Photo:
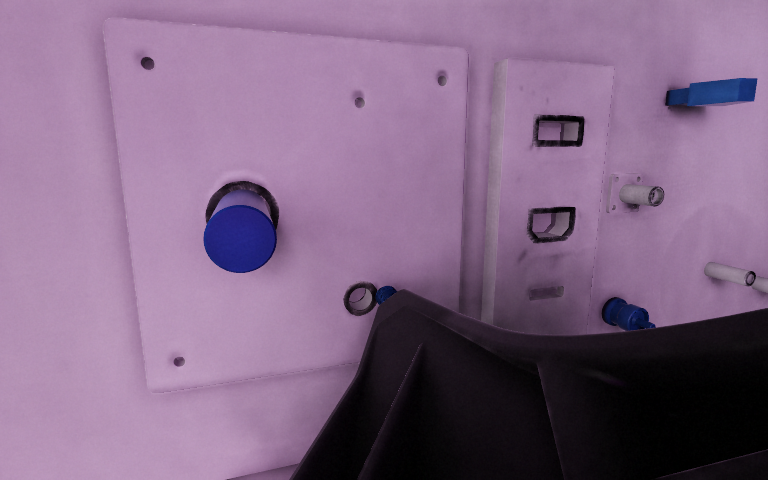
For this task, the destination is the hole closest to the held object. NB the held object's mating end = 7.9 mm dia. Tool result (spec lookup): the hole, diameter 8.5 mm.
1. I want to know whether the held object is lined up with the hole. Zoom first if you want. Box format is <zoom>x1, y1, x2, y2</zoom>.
<zoom>330, 230, 460, 360</zoom>
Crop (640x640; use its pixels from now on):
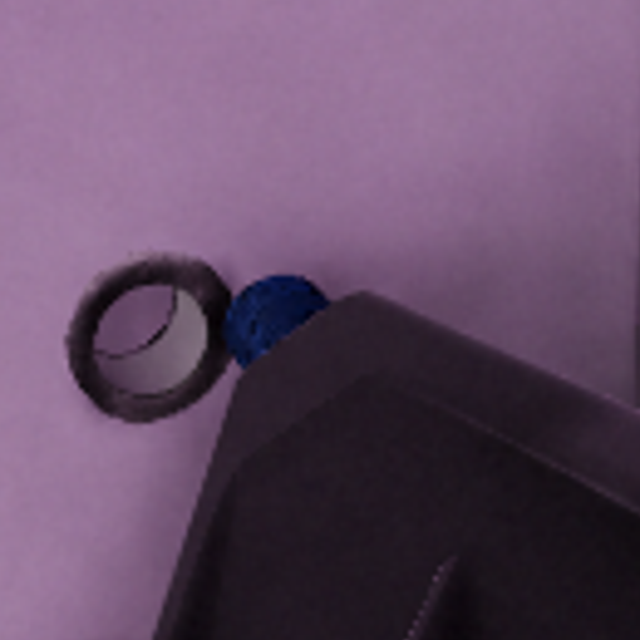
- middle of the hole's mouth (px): (152, 341)
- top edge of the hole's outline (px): (151, 284)
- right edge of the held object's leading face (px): (326, 316)
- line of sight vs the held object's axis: 27.2°
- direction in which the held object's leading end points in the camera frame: [-0.29, -0.23, 0.93]
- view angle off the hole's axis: 24.4°
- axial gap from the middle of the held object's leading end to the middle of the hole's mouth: 1.5 mm
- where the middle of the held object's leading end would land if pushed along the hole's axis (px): (268, 315)
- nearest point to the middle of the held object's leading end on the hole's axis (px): (157, 348)
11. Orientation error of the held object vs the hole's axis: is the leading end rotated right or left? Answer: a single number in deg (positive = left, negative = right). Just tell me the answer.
-0.9
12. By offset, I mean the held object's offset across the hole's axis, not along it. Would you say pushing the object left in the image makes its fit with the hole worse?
No
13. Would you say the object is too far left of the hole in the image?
No
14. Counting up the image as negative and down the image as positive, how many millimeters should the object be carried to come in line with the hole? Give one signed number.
+1.0 mm
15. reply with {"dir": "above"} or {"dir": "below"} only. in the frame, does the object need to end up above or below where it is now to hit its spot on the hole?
{"dir": "below"}
